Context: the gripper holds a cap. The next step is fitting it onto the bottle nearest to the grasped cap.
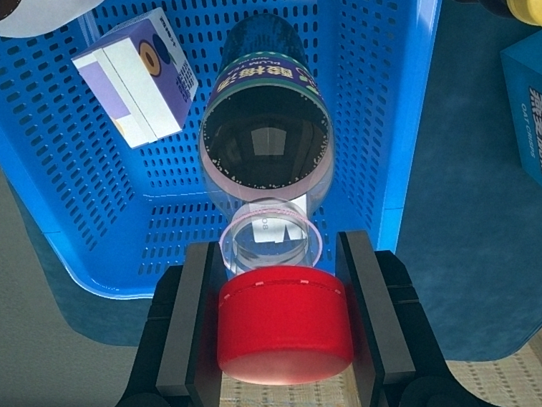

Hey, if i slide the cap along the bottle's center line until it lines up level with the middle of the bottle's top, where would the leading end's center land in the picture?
(280, 266)

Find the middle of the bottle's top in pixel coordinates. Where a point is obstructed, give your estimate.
(272, 291)

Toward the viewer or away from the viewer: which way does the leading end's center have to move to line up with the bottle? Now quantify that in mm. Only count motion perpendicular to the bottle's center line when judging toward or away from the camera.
away, 11 mm

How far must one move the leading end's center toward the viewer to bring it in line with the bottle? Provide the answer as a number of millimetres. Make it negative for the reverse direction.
-11

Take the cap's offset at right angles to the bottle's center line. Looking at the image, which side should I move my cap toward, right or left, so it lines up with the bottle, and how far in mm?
Left, 2 mm

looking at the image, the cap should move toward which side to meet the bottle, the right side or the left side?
the left side

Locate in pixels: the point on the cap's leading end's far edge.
(282, 320)

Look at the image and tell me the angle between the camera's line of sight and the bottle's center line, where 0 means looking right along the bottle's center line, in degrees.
52 deg

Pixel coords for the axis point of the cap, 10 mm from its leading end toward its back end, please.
(284, 337)

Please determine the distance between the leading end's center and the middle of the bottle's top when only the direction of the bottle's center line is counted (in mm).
10 mm

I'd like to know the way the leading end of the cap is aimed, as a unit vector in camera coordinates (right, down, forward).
[-0.03, -0.78, 0.63]

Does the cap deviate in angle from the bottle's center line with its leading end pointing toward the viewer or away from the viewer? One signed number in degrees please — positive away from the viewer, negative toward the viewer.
-13

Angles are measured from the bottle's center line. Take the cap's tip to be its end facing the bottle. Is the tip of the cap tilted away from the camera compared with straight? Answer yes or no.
no

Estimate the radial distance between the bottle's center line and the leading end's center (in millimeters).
11 mm

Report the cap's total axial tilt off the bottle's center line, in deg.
13 deg
